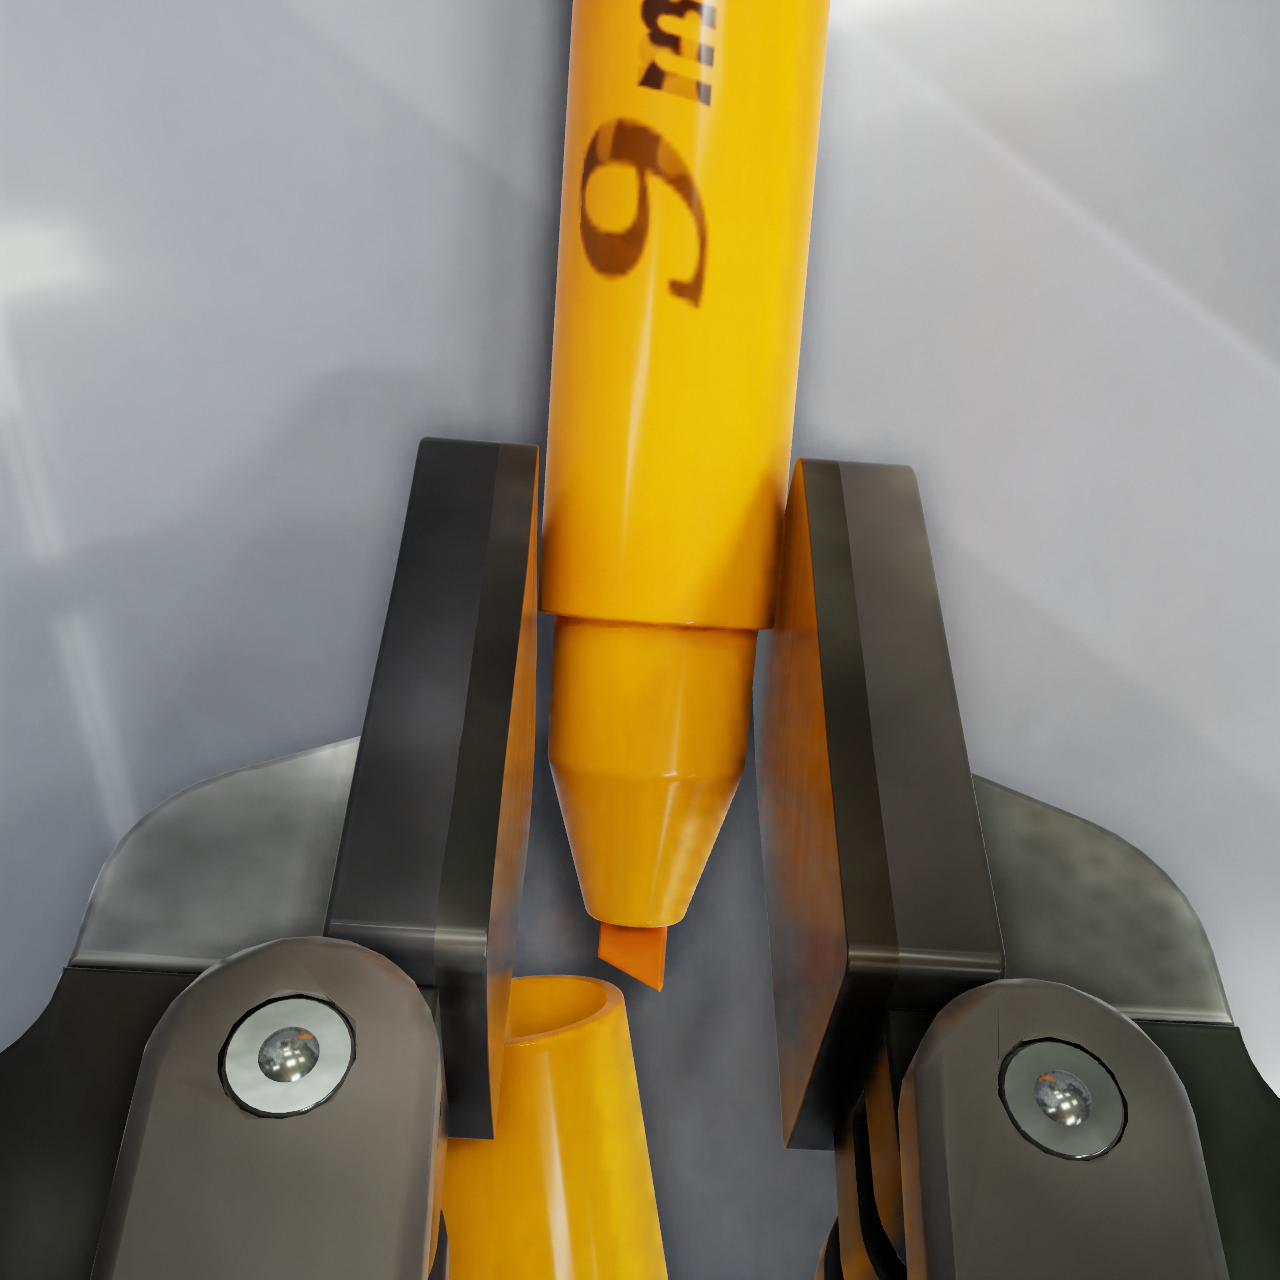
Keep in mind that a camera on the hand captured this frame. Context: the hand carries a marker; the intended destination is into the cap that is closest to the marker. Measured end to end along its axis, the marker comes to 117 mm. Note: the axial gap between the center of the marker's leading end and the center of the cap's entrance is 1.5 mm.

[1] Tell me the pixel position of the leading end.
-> (637, 986)
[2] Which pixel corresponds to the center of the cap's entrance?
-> (515, 1007)
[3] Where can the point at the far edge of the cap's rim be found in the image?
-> (516, 980)
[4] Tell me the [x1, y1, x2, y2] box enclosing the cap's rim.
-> [421, 978, 608, 1040]
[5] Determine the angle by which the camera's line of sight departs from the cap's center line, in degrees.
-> 73°
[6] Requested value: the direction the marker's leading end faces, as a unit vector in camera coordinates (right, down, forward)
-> [-0.07, 1.00, 0.05]
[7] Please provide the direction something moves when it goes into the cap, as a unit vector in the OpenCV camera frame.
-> [0.10, 0.99, 0.05]
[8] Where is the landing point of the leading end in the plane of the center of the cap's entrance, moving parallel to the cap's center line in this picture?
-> (639, 1006)
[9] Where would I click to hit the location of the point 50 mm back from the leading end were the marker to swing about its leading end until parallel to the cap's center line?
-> (562, 278)
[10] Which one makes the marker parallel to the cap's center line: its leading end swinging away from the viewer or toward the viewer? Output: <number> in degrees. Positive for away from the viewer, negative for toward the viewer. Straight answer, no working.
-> -1
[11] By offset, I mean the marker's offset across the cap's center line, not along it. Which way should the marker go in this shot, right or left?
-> It should go left.
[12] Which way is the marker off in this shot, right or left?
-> It's off to the right.
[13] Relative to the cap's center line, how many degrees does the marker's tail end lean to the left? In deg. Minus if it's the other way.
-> -10
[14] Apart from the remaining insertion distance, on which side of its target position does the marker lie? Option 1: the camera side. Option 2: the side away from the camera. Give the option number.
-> 1
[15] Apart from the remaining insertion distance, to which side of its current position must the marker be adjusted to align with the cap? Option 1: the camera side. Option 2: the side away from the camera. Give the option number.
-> 2
